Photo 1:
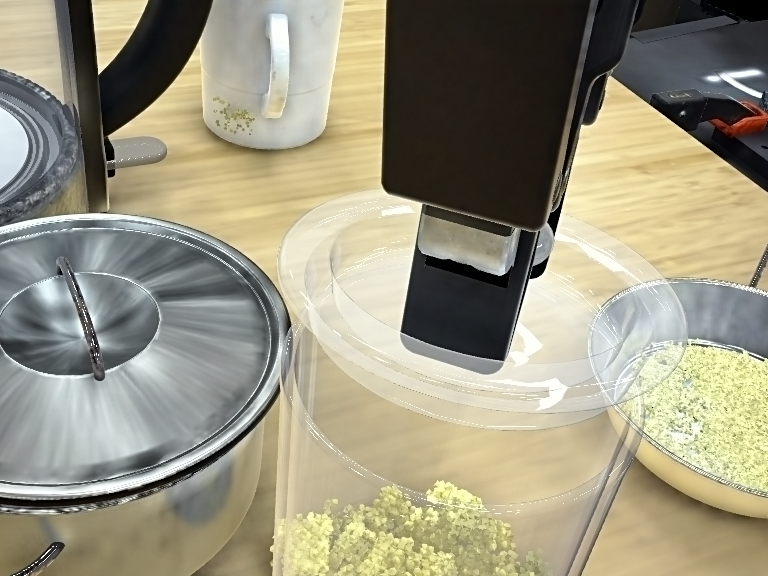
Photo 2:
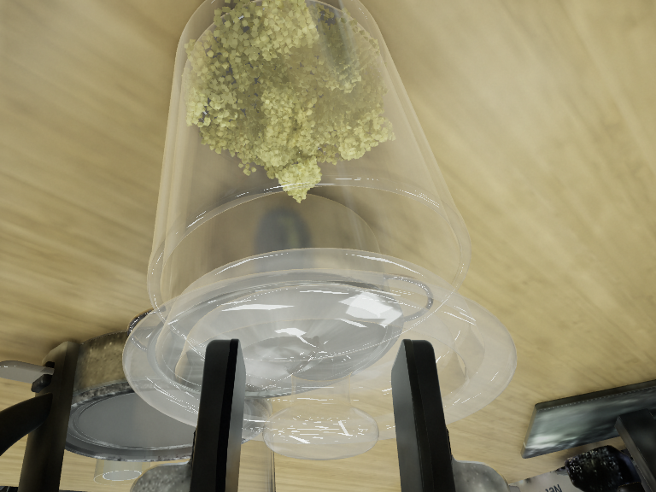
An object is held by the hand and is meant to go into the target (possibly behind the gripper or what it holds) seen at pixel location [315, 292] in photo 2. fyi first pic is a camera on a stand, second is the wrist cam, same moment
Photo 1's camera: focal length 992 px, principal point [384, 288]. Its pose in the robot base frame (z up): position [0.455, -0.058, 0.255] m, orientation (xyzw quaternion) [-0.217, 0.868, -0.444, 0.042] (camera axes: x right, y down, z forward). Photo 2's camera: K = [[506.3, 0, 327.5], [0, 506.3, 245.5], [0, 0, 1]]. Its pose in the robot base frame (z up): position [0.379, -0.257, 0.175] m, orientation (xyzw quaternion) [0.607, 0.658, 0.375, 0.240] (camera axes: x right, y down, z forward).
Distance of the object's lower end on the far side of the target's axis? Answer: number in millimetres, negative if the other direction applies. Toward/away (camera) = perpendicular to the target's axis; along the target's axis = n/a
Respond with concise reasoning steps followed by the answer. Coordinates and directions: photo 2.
Photo 2: leading end at [320, 331], target at [315, 292]
Photo 1: leading end at [470, 331], target at [464, 369]
Let g be the gap along the axis, d the offset away from photo 2's camera, and s the offset to the right in photo 2
s ≈ 0.0 mm
In photo 2 it looks 10.1 mm out along the axis: 0.85 g + 0.53 d = 10.1
In photo 1 it looks -0.4 mm across the axis (right is positive): -1.0 d - 0.01 s = -0.4
Solving: g = 11.6 mm, d = 0.4 mm
Answer: 0.4

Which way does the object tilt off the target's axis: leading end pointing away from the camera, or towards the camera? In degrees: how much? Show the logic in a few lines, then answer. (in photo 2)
Leading end at [320, 331]
20 mm back along its center line: [320, 408]
If it were straight, that would be at [331, 407]
The difference has a component of 0.0 px away from the camera
At about 1.51 px/mm, that's 0.0 / 1.51 = 0.0 mm
Its rear end leans asin(0.0 / 20) = 0° that way
Answer: 0°

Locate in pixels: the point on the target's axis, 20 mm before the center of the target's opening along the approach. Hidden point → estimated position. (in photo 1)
[479, 303]

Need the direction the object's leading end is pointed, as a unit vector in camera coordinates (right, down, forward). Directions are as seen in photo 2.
[-0.01, -0.80, 0.60]

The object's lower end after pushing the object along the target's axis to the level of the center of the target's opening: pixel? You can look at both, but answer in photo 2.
[315, 293]

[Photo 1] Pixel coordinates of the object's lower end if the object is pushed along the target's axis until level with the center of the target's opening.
[462, 368]
